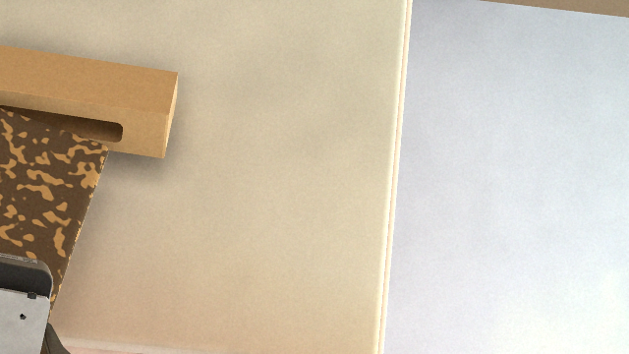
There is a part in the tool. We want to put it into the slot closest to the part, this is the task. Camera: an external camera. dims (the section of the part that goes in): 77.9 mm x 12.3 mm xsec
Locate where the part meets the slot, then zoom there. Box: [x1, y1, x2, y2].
[0, 60, 220, 280]
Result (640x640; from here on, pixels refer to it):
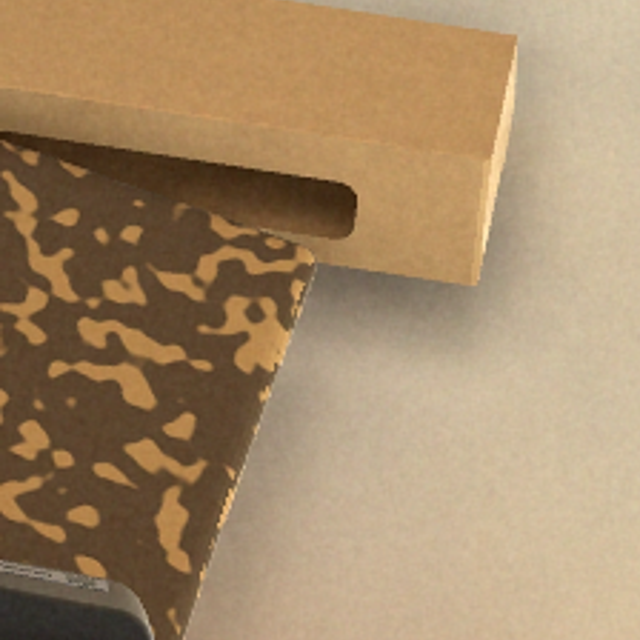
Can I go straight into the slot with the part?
No. Swing the part's rear end 5 degrees to the right and 14 degrees nearer to the camera, pivoting on its leading end. Roll it 9 degrees anticlockwise, as seen from its rear end. Shift the part 3.8 mm to the right. Then guide it straight in.
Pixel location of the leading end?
(117, 192)
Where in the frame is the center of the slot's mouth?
(142, 180)
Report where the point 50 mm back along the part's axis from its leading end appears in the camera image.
(33, 403)
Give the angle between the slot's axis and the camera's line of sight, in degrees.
40 degrees
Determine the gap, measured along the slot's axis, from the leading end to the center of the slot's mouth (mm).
5.0 mm
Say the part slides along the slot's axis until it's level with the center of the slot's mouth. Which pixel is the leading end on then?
(122, 175)
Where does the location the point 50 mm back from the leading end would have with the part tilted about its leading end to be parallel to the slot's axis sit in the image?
(69, 366)
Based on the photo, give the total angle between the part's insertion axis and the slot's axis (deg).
15 degrees
